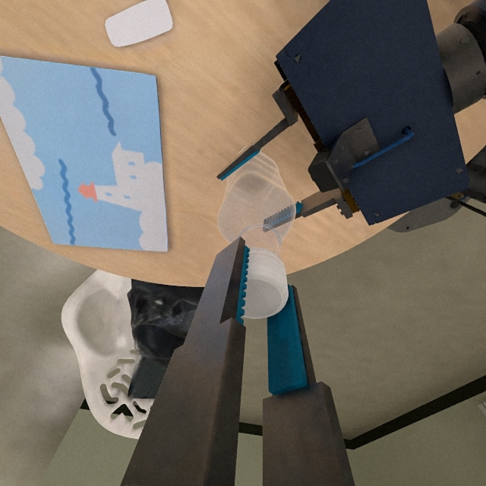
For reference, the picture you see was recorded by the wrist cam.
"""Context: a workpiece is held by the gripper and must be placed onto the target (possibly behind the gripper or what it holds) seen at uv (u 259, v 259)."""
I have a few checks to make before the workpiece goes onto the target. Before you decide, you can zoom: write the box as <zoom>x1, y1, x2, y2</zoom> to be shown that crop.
<zoom>190, 210, 300, 320</zoom>
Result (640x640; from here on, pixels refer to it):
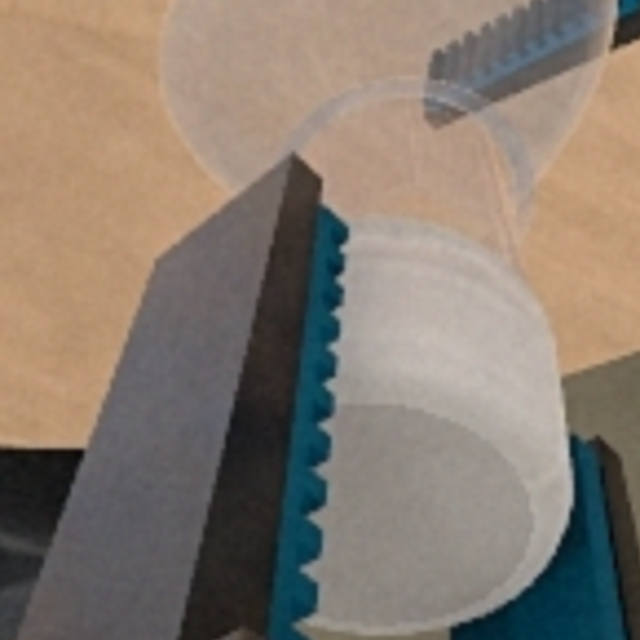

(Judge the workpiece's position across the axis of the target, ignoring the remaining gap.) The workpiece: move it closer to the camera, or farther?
Farther

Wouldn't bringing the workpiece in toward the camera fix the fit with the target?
No

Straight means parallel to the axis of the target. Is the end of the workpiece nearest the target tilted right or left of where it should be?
right

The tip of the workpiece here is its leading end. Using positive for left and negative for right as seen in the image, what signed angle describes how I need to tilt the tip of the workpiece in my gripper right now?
4°

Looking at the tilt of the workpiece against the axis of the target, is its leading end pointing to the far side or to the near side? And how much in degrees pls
0°

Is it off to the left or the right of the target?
left

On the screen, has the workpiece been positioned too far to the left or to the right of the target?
It has been positioned too far to the left.

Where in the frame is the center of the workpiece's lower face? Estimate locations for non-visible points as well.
[377, 343]

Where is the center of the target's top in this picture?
[406, 286]

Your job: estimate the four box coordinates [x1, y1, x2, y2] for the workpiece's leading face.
[212, 205, 545, 462]

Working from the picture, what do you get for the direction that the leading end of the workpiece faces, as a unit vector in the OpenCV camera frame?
[0.07, -0.56, 0.83]

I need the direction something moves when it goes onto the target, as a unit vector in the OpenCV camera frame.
[0.01, -0.55, 0.84]

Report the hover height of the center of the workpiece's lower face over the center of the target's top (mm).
18 mm

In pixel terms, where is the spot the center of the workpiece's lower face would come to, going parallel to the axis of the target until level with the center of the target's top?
[371, 231]
